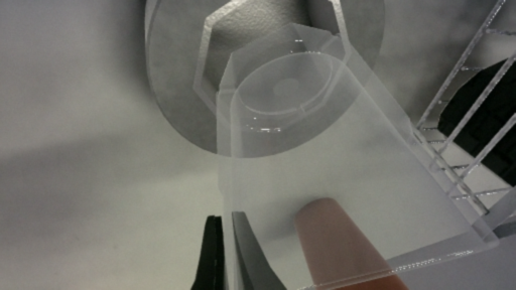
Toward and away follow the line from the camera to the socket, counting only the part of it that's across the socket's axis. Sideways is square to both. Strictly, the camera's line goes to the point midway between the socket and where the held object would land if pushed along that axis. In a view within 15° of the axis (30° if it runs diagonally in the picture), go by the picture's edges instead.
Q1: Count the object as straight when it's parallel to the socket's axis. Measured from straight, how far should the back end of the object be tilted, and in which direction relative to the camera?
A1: 12°, toward the camera
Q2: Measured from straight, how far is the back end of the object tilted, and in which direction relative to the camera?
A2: 12°, away from the camera
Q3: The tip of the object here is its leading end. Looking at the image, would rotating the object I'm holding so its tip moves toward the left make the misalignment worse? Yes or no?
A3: No
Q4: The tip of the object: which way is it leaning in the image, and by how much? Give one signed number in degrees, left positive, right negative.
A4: -14°
